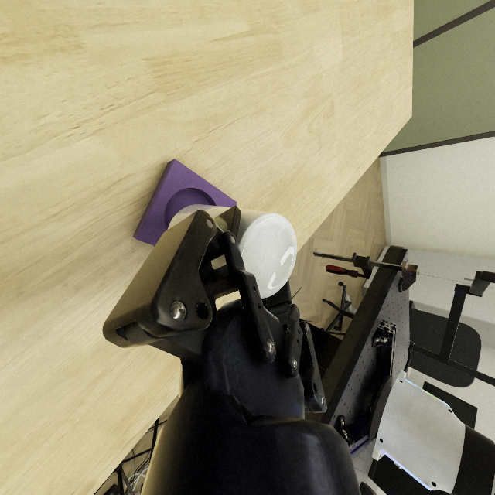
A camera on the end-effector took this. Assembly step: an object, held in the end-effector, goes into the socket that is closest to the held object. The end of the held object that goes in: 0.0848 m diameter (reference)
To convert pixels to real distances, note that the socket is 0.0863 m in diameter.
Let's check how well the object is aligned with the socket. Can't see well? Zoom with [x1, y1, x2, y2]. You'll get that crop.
[120, 110, 360, 350]
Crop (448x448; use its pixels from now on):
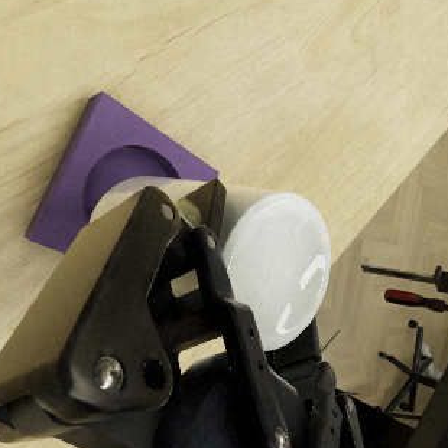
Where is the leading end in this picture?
[149, 238]
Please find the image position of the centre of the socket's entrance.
[138, 200]
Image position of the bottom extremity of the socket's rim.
[129, 253]
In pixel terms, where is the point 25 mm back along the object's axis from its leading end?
[166, 242]
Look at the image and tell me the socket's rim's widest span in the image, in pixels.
108
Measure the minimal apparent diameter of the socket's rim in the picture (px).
101
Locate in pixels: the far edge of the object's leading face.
[199, 245]
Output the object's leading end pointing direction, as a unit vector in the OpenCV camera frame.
[-0.64, -0.16, 0.75]
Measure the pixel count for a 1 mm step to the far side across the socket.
1.2
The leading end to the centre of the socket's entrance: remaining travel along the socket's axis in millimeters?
Hard to tell from this far: about 41 to 72 mm. A closer look would settle it.
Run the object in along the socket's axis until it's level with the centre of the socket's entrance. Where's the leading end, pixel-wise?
[123, 230]
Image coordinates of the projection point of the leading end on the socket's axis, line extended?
[166, 203]
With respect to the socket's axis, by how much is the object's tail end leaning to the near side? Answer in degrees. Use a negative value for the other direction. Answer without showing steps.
0
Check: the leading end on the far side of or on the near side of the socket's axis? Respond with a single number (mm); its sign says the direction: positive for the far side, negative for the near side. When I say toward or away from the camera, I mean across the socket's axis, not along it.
-8.3
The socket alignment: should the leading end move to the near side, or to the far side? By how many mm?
8.3 mm to the far side
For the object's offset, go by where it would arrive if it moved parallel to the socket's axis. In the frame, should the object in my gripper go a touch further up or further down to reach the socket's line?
up
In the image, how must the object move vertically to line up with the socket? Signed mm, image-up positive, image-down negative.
+25.7 mm
